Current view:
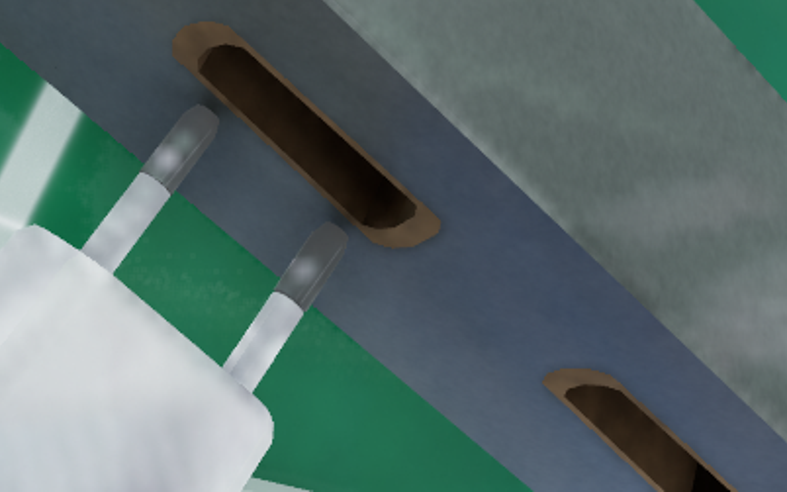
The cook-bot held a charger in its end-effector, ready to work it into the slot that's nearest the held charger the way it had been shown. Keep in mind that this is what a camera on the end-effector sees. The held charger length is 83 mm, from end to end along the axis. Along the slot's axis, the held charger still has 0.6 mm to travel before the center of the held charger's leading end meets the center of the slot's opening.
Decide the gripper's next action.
Tilt the charger's back end 7.3 degrees to the right and 13.9 degrees nearer to the camera, pivoting on its leading end. Move the charger 6.7 mm nearer to the camera. Then push it straight in.

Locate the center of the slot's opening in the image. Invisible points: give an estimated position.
(308, 140)

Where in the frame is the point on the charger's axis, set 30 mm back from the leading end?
(89, 432)

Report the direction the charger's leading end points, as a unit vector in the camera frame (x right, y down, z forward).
[0.55, -0.73, 0.40]

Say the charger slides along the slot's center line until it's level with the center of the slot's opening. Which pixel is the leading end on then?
(278, 165)

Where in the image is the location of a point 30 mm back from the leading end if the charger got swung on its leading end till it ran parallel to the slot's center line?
(131, 442)
